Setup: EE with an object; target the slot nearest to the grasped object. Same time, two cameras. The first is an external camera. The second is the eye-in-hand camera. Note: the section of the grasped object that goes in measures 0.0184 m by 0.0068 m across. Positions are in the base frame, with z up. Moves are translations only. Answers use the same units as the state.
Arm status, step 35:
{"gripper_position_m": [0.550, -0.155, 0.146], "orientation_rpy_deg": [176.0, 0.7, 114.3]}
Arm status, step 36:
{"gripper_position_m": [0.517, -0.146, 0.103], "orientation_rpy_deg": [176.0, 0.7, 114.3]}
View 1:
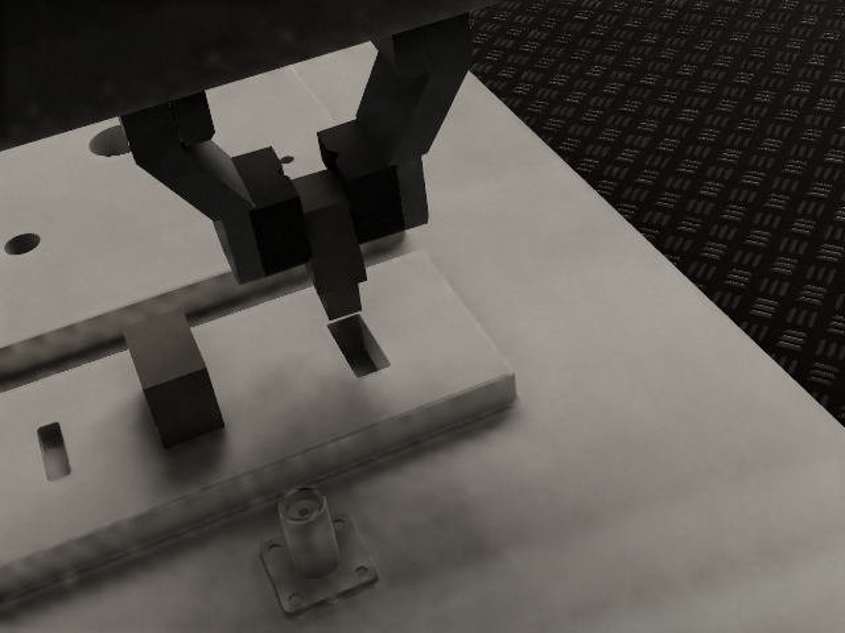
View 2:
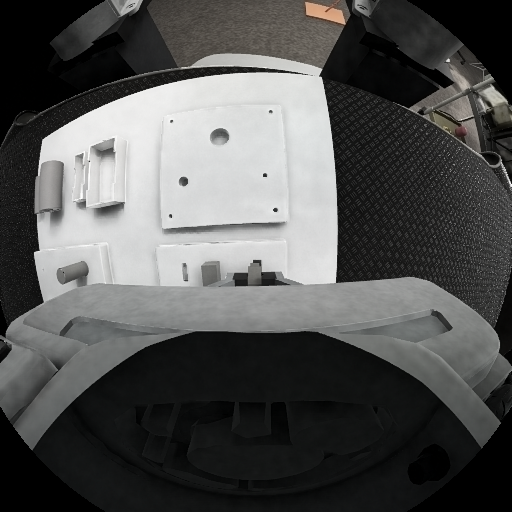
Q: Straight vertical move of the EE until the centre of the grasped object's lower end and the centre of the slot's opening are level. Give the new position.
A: [0.517, -0.146, 0.087]

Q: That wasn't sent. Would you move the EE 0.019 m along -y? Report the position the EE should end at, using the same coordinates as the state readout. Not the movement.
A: [0.517, -0.165, 0.103]

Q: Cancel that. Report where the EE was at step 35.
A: [0.550, -0.155, 0.146]
